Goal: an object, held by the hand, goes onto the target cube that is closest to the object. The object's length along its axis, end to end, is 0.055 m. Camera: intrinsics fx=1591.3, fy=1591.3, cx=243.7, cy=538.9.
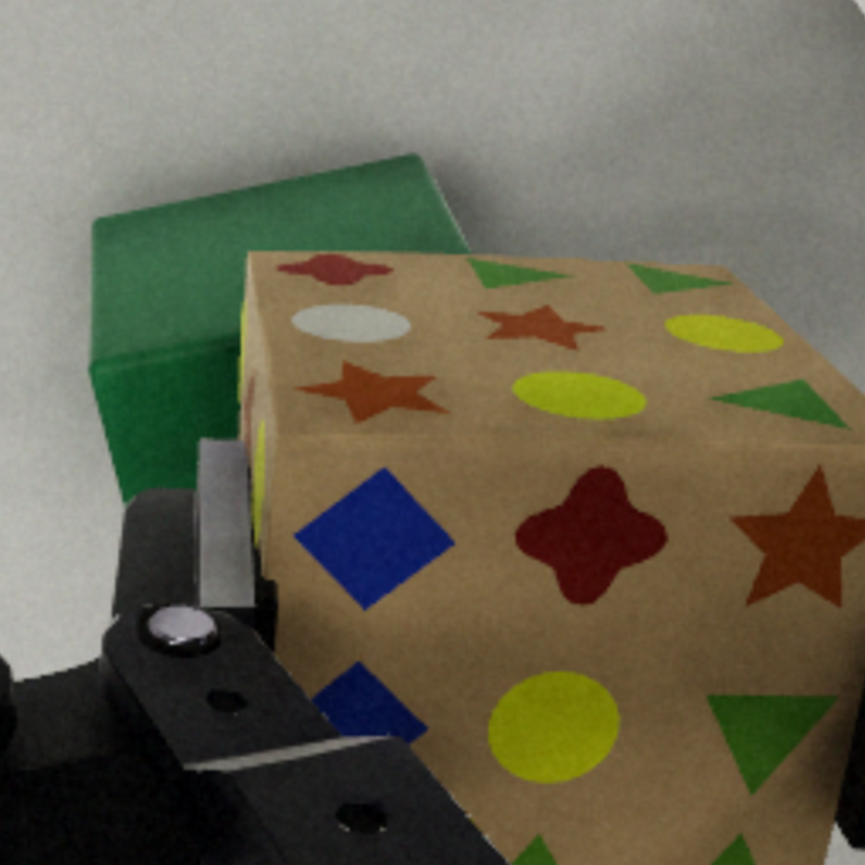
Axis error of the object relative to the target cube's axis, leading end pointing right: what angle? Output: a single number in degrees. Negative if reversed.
1
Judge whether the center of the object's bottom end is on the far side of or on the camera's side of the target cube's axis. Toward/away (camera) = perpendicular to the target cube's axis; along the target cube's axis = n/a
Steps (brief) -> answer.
Leading end at (464, 472), target cube at (321, 501)
Gap along the axis ≈ 9.9 mm
Pushed straight on, it lands at (448, 432)
Its miss has a component of 27.9 px towards the camera
Scale that way ≈ 6.92 px/mm
Offset = 27.9 / 6.92 = 4.0 mm
=> camera's side
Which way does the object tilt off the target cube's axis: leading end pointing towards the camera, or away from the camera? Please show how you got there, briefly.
Leading end at (464, 472)
50 mm back along its center line: (547, 695)
If it were straight, that would be at (569, 741)
The difference has a component of 47.4 px towards the camera
At about 8.46 px/mm, that's 47.4 / 8.46 = 5.6 mm
Its rear end leans asin(5.6 / 50) = 6° that way, so its leading end points away from the camera
=> away
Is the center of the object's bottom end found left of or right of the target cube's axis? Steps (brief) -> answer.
Leading end at (464, 472), target cube at (321, 501)
Gap along the axis ≈ 9.9 mm
Pushed straight on, it lands at (448, 432)
Its miss has a component of 142.0 px right
Scale that way ≈ 8.08 px/mm
Offset = 142.0 / 8.08 = 17.6 mm
=> right
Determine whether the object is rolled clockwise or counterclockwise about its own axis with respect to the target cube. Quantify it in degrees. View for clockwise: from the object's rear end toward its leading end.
clockwise, 13°
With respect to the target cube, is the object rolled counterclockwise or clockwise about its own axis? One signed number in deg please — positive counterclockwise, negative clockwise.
-13
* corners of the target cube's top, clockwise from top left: (84, 367), (494, 283), (531, 619), (170, 690)
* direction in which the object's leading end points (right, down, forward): [-0.02, -0.44, 0.90]
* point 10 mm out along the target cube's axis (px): (330, 543)
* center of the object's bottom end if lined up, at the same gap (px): (330, 542)
